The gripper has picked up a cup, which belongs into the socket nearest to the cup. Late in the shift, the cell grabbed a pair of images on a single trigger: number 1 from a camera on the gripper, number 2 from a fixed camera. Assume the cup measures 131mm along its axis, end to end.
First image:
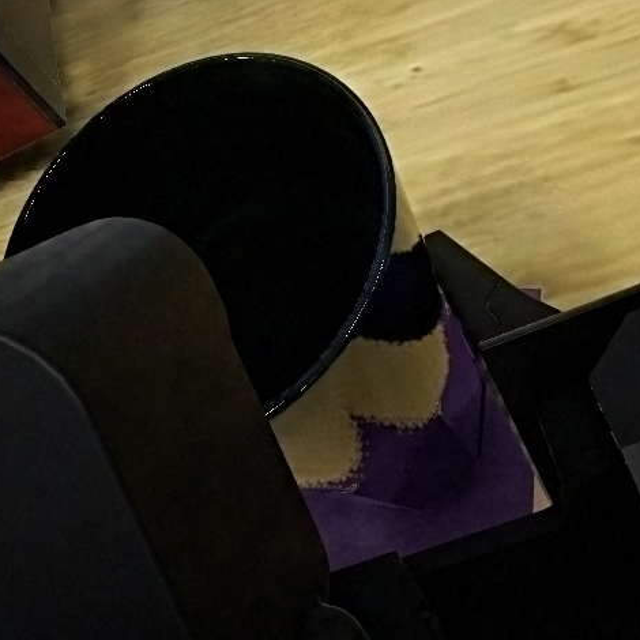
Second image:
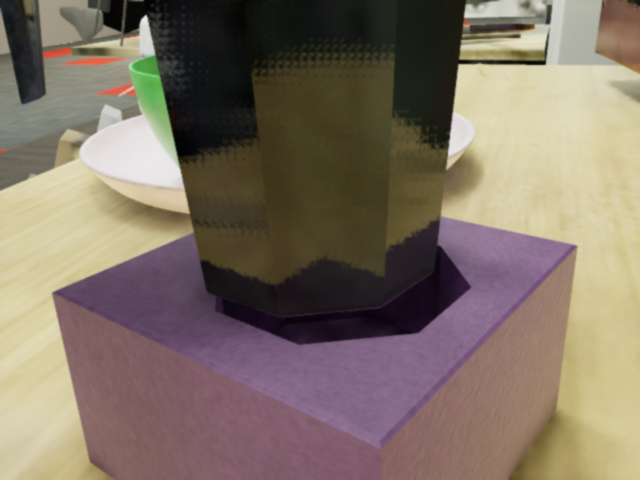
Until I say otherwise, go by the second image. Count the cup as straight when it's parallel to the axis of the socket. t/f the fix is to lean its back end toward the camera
true
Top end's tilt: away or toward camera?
away
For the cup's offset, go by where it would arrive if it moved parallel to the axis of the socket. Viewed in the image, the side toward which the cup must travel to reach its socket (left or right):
Right
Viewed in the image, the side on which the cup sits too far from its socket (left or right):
Left
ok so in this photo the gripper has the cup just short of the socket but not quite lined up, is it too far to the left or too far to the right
too far to the left
